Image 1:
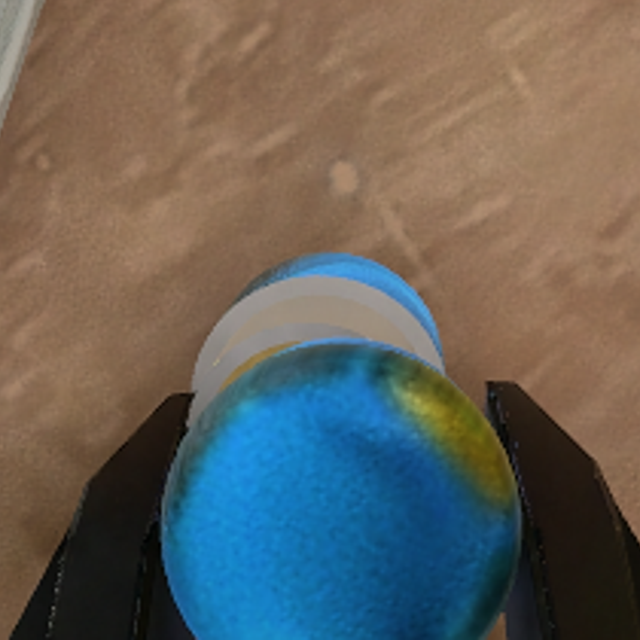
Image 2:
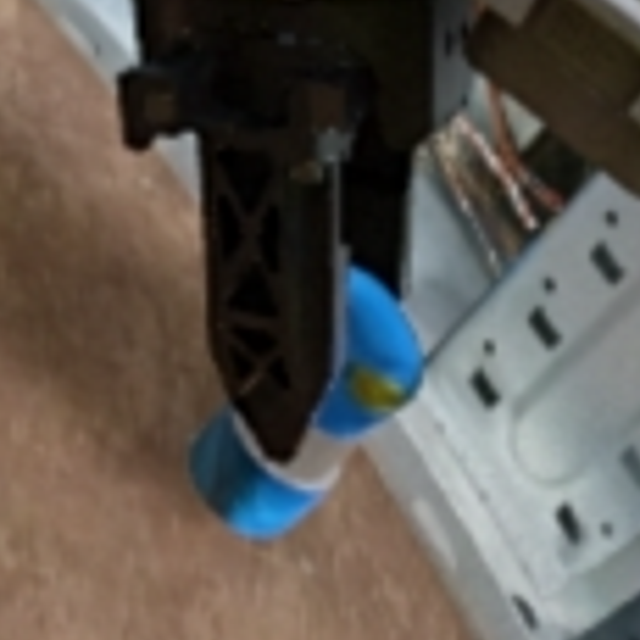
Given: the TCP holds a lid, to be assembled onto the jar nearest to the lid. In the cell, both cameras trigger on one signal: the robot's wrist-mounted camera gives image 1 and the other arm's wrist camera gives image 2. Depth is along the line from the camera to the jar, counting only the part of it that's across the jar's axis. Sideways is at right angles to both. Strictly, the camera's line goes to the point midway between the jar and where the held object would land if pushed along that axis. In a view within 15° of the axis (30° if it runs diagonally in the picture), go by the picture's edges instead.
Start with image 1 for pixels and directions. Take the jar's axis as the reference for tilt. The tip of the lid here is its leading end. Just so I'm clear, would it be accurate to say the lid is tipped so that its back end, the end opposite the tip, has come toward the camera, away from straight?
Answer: Yes
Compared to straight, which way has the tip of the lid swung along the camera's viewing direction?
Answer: Away from the camera
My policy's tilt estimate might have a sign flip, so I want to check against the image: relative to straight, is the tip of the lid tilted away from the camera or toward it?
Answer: The tip is tilted away from the camera.
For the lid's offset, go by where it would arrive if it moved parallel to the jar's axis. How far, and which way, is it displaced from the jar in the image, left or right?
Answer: 4.7 mm right
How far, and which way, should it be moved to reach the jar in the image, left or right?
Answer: 4.7 mm left
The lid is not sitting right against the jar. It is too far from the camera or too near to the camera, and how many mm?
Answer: Too far from the camera, by 3.4 mm.
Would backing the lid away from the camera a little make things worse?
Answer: Yes
